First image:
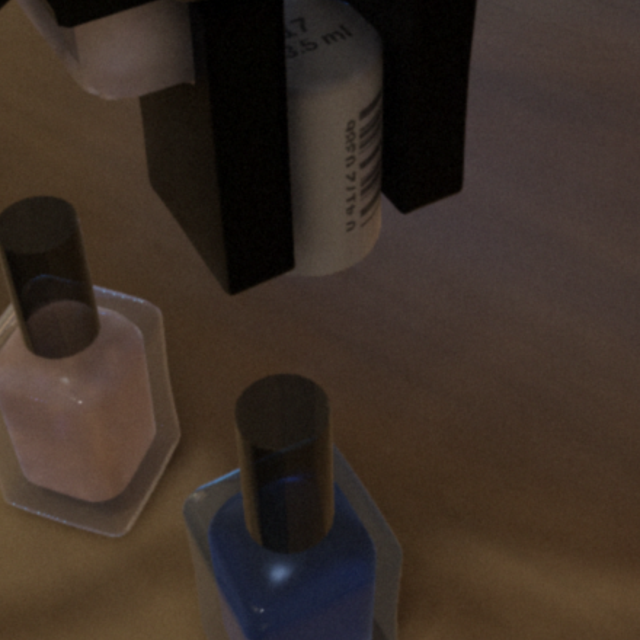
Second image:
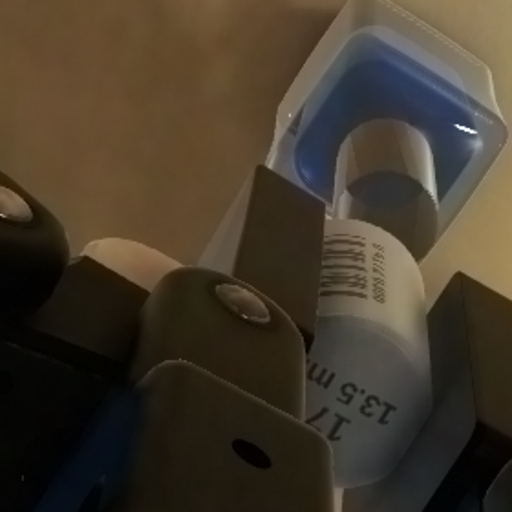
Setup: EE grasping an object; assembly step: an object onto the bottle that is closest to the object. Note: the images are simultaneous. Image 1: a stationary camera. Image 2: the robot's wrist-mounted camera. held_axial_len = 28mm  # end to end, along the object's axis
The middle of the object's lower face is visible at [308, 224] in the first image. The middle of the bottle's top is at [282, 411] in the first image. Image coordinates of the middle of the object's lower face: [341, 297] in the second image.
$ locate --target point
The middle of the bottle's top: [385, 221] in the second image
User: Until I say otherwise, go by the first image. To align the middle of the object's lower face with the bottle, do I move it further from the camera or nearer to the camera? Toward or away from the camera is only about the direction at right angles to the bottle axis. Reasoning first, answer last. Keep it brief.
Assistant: The first image: leading end at [308, 224], bottle at [282, 411]
The second image: leading end at [341, 297], bottle at [385, 221]
Let g be the gap along the axis, d the offset away from the first image's camera, and s the offset to the right in the first image
s ≈ 4.4 mm
In the first image it looks 21.6 mm out along the axis: 0.61 g + 0.8 d - 0.02 s = 21.6
In the second image it looks -4.6 mm across the axis (right is positive): -0.86 d - 0.52 s = -4.6
Solving: g = 32.0 mm, d = 2.7 mm
Final answer: Nearer
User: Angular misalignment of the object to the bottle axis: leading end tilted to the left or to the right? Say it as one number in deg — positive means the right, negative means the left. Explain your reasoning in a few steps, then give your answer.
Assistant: Leading end at [308, 224]
20 mm back along its center line: [304, 93]
If it were straight, that would be at [303, 91]
The difference has a component of 0.9 px to the right
At about 9.27 px/mm, that's 0.9 / 9.27 = 0.1 mm
Its back end leans asin(0.1 / 20) = 0° that way
Final answer: 0
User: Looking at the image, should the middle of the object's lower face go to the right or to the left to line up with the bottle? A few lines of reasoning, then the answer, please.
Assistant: Leading end at [308, 224], bottle at [282, 411]
Gap along the axis ≈ 32.1 mm
Pushed straight on, it lands at [314, 393]
Its miss has a component of 32.4 px to the right
Scale that way ≈ 7.38 px/mm
Offset = 32.4 / 7.38 = 4.4 mm
Final answer: Left
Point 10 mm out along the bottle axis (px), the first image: [279, 363]
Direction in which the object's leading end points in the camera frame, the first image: [-0.01, 0.73, 0.68]
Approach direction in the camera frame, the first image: [-0.01, 0.74, 0.67]
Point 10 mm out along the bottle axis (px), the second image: [385, 248]
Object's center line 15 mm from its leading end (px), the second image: [339, 351]
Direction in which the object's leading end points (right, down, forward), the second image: [0.03, -0.25, 0.97]
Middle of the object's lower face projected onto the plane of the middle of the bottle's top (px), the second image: [347, 203]
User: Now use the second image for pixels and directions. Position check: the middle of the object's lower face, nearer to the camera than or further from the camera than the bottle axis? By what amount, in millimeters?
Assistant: 2.1 mm nearer
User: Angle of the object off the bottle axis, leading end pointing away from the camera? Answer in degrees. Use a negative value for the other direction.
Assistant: +1
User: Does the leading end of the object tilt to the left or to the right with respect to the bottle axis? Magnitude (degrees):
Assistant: 1° left
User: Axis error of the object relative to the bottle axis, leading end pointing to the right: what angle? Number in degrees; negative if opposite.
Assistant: -1
